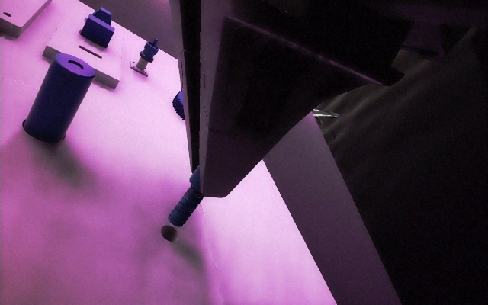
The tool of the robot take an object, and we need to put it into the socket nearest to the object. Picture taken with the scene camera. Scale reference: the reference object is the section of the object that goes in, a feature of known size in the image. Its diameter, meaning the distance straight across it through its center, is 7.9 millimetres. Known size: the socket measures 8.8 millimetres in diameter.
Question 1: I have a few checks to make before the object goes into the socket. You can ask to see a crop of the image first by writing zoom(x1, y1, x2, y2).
zoom(120, 170, 220, 270)
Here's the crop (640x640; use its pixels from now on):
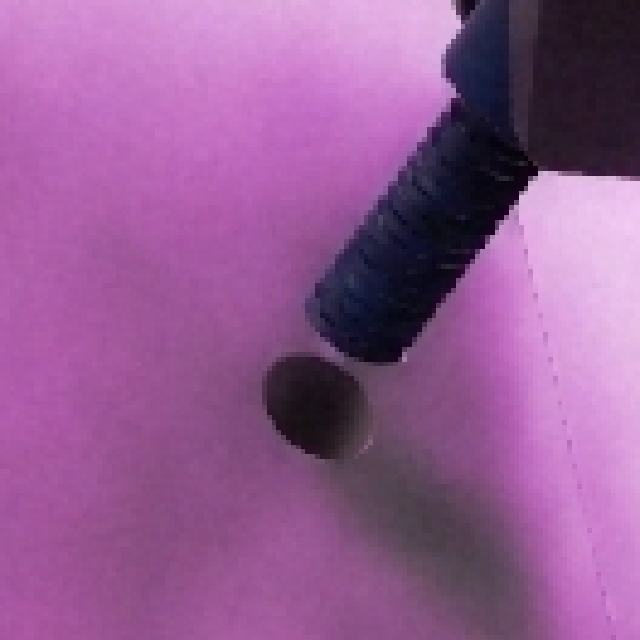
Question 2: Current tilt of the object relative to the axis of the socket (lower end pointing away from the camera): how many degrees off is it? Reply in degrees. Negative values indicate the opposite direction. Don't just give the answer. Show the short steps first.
If it were straight, the object would be seen about 50° from end-on
It's seen about 63° from end-on
Its rear end leans 63 - 50 = 13° farther from the camera, so its lower end points closer to the camera
Final answer: -13
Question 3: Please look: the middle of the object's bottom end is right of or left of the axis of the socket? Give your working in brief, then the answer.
Lower end at (354, 328), socket at (320, 405)
Gap along the axis ≈ 7.2 mm
Pushed straight in, it lands at (301, 391)
Its miss has a component of 23.7 px left
Scale that way ≈ 14.0 px/mm
Offset = 23.7 / 14.0 = 1.7 mm
Final answer: left
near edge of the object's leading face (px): (334, 349)
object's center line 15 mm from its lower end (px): (475, 162)
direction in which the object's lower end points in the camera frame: [-0.59, 0.79, 0.15]
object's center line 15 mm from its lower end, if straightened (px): (469, 188)
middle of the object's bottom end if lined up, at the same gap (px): (373, 343)
